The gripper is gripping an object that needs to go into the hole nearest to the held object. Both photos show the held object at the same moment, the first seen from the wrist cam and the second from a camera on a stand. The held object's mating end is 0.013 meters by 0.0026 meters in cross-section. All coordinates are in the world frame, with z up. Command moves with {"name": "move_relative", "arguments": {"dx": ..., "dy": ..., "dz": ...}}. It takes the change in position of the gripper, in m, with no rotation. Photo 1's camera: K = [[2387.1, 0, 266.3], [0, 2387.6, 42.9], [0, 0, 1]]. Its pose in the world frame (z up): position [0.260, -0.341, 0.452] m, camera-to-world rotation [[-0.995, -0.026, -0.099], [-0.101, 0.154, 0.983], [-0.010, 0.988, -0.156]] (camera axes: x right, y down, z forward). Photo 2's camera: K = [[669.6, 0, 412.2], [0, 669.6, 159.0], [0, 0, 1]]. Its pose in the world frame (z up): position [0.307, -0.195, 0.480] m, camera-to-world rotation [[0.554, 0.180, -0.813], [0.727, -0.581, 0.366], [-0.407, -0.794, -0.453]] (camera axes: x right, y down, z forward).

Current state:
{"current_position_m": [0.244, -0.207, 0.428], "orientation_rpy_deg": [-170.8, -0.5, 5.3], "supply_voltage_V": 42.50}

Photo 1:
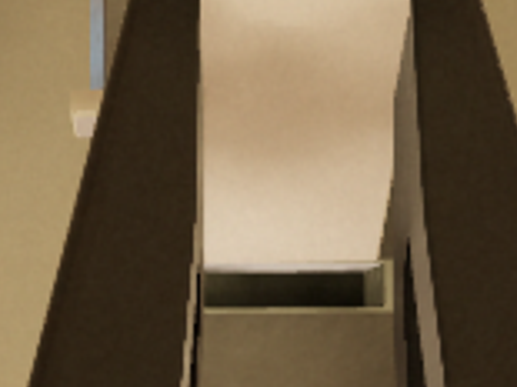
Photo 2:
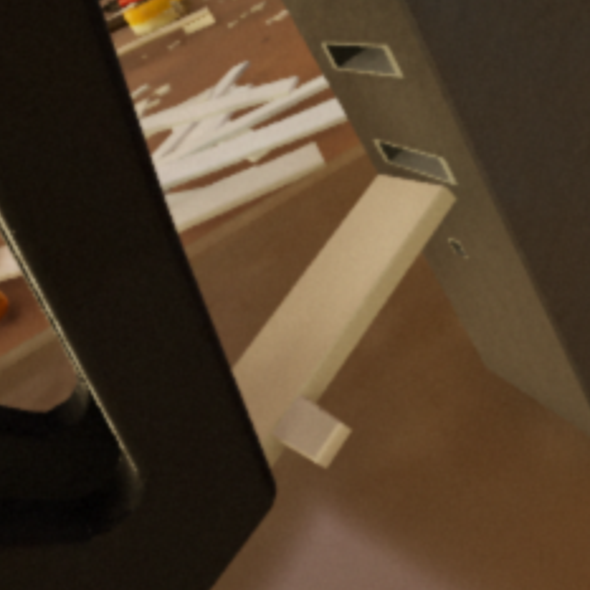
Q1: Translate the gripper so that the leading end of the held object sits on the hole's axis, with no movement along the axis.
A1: {"name": "move_relative", "arguments": {"dx": 0.000, "dy": 0.000, "dz": 0.003}}
